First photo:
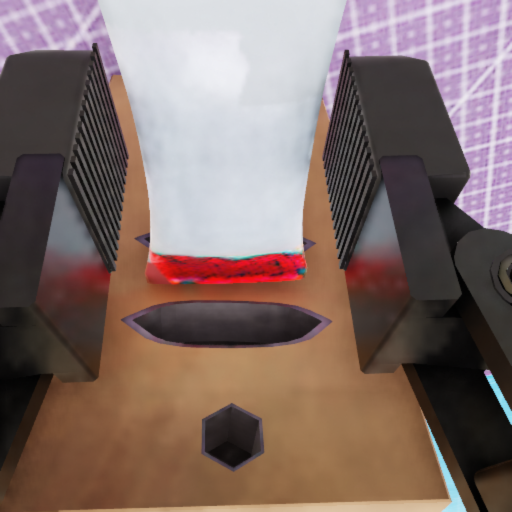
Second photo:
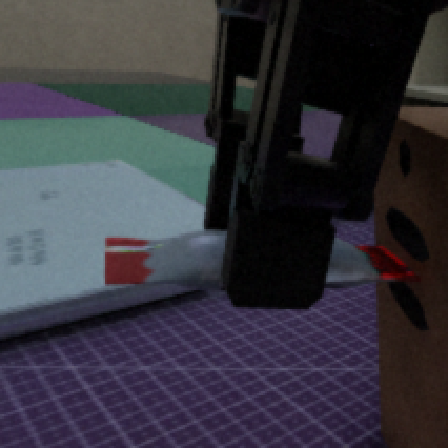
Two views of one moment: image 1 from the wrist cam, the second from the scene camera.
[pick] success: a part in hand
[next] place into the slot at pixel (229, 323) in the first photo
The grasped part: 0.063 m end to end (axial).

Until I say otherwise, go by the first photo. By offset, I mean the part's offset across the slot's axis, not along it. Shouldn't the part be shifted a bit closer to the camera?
Yes
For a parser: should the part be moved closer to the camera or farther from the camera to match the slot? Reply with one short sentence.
It should be moved closer to the camera.
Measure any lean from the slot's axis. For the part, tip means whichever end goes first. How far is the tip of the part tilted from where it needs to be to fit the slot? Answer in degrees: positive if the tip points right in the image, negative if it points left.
+3°
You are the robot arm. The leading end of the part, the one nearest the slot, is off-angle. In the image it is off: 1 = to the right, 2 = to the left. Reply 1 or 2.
1
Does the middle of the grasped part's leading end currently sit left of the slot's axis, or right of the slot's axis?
Left
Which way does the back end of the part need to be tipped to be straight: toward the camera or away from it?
The back end needs to be tipped away from the camera.
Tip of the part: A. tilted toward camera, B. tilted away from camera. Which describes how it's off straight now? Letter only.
B
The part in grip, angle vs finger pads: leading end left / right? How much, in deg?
0°
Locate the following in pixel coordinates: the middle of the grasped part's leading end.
[226, 281]
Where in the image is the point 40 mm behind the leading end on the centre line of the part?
[222, 83]
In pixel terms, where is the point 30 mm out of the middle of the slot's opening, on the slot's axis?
[245, 175]
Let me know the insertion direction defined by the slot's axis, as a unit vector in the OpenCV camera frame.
[-0.10, 0.70, 0.70]
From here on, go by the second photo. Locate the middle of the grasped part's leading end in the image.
[400, 262]
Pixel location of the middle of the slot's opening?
[405, 232]
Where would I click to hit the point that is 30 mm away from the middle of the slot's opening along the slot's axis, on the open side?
[282, 244]
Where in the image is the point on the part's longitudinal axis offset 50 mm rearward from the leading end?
[180, 260]
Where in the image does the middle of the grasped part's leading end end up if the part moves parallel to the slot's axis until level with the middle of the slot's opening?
[405, 262]
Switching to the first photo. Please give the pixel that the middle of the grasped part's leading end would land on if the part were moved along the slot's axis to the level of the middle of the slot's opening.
[226, 286]
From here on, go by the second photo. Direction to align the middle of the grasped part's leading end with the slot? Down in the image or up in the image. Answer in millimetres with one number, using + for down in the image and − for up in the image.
-7.8
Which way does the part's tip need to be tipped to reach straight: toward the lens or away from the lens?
Toward the lens, by 7°.
